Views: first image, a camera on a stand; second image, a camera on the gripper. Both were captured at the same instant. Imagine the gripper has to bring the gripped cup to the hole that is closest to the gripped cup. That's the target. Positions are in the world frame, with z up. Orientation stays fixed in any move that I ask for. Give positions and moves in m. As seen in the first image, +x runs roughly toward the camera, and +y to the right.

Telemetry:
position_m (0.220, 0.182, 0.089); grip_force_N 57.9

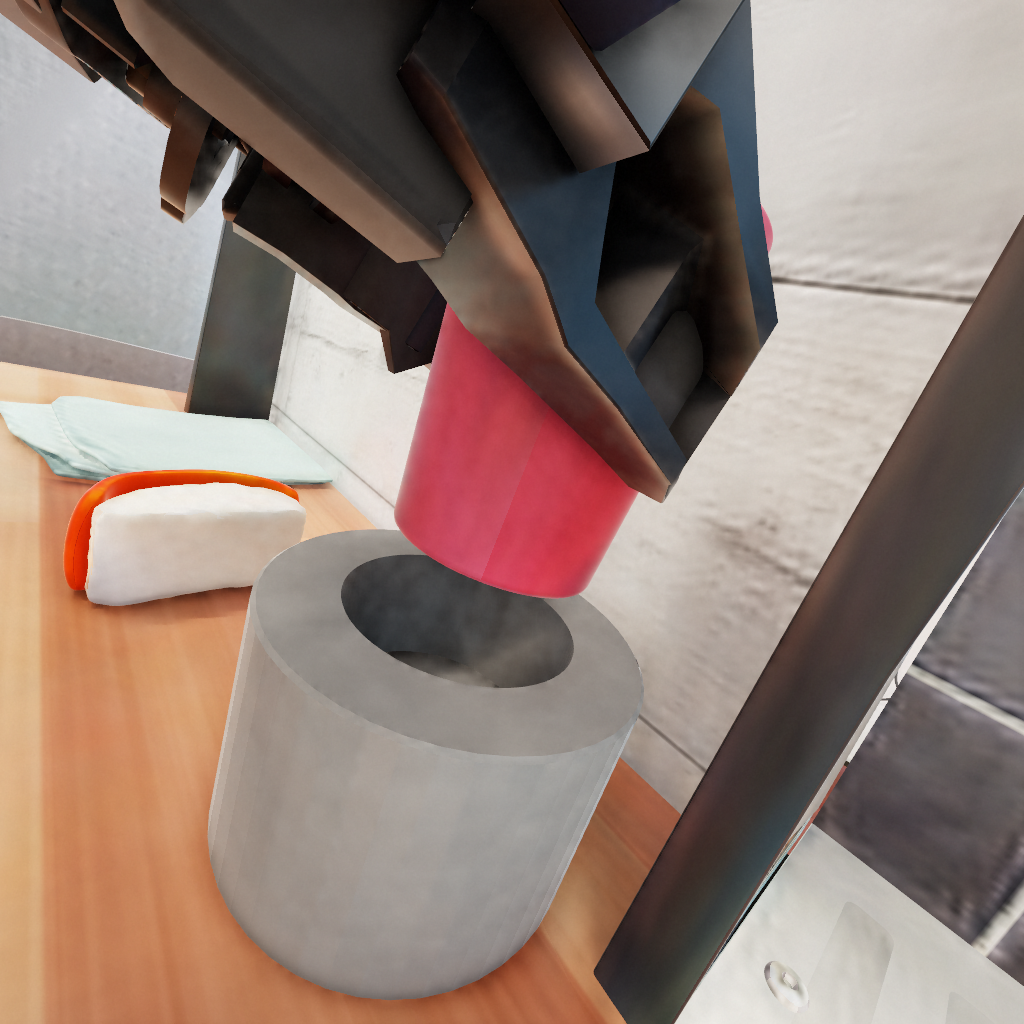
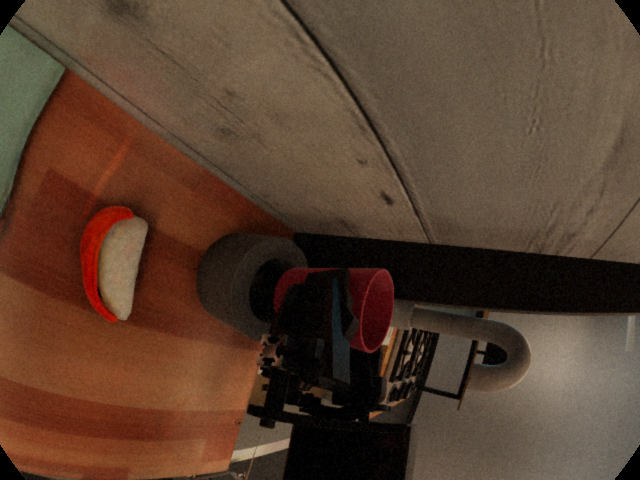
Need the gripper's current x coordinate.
0.220
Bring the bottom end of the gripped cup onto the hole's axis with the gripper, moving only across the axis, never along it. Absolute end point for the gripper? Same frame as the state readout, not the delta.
(0.219, 0.181, 0.089)
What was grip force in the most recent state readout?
57.9 N
